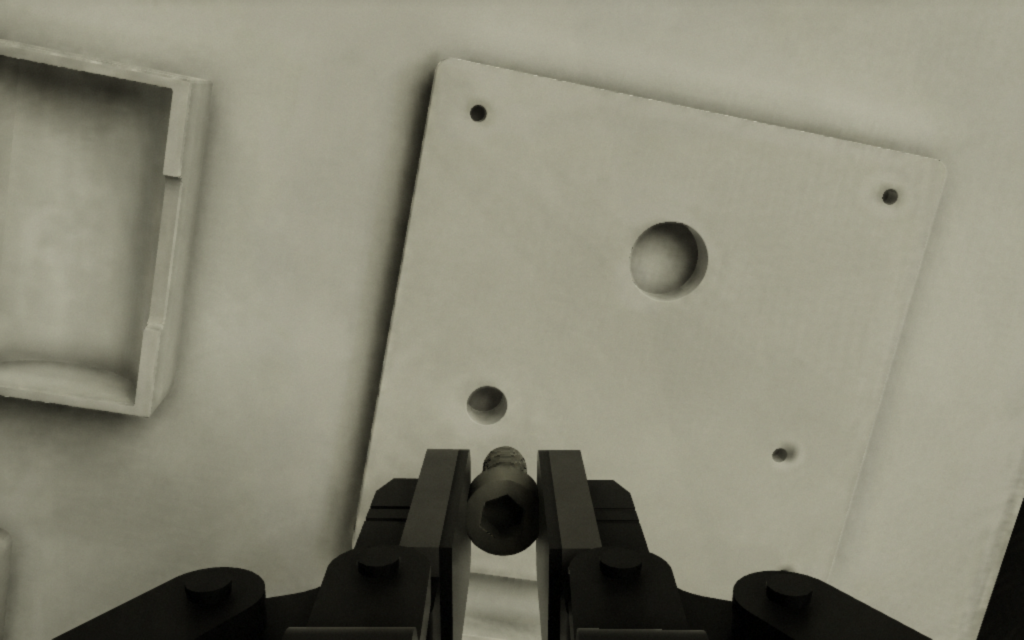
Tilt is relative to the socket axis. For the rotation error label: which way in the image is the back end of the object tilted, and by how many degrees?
Left, 5°
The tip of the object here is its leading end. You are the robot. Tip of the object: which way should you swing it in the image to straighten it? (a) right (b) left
b
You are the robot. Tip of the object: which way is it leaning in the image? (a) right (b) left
a
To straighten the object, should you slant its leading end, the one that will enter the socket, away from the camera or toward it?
toward
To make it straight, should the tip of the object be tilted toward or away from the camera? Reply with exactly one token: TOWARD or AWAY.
TOWARD
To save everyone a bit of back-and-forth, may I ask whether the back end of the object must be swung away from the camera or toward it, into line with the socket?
Away
